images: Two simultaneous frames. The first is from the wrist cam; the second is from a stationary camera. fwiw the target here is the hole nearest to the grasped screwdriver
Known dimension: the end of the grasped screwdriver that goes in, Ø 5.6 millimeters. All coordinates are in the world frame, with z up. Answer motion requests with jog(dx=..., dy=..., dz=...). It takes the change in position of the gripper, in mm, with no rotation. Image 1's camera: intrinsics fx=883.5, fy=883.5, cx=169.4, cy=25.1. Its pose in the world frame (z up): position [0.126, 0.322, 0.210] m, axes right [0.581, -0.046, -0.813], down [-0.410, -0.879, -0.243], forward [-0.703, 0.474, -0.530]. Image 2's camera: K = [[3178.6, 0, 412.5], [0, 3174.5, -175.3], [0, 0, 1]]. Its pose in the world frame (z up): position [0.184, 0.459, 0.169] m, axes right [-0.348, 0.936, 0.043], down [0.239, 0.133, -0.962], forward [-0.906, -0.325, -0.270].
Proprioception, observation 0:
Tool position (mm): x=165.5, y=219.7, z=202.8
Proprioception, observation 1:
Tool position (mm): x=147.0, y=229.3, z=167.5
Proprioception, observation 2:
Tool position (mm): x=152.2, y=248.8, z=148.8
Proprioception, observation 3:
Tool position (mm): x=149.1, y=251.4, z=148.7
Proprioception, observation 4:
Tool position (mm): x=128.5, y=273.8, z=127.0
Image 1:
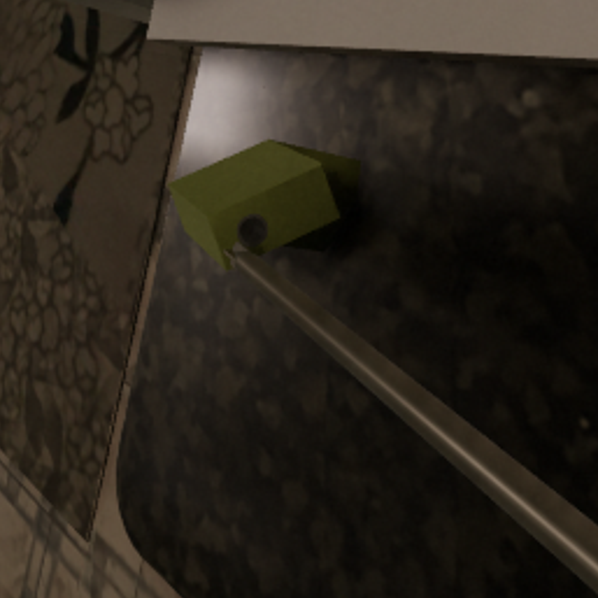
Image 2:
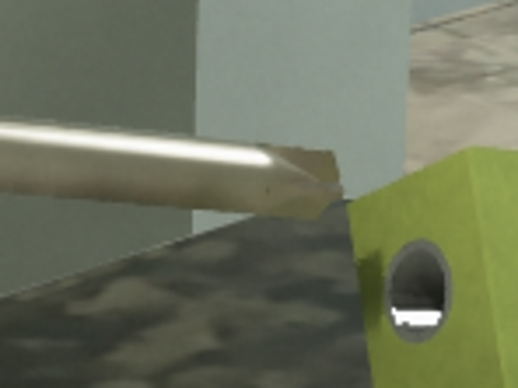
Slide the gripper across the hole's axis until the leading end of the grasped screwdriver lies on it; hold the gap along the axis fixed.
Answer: jog(dx=4.1, dy=2.9, dz=-6.5)

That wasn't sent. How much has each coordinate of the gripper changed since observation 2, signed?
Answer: x=-23.7, y=25.0, z=-21.8
